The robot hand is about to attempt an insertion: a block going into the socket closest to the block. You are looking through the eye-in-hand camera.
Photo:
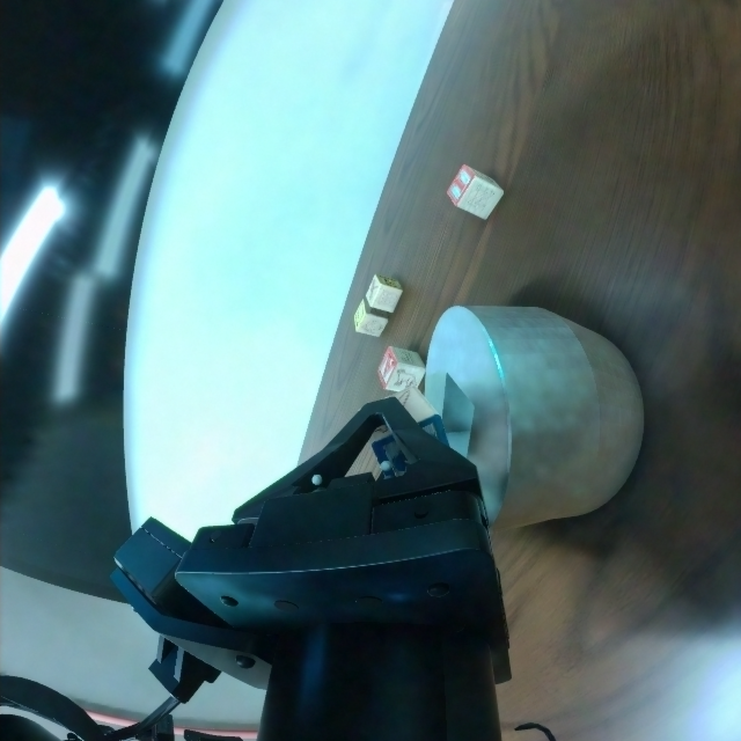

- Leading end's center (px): [435, 424]
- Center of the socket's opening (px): [455, 422]
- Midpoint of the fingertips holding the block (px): [390, 434]
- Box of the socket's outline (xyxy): [440, 371, 474, 476]
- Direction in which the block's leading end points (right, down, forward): [0.92, -0.39, 0.07]
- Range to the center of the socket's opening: 17.0 cm
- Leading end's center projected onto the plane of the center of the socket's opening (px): [455, 422]
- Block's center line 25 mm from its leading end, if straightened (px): [380, 428]
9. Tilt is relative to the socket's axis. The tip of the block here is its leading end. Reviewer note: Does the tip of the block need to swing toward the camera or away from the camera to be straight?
The tip needs to swing 7° away from the camera.
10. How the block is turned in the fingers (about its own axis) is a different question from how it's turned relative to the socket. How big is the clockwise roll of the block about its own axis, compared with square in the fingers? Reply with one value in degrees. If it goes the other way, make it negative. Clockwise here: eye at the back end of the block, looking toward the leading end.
-2
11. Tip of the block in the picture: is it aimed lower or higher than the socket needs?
higher
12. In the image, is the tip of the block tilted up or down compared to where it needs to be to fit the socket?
up
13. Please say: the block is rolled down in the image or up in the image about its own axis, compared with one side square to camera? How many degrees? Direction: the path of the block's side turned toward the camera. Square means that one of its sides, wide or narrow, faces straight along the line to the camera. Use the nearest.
Down, 35°
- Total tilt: 21°
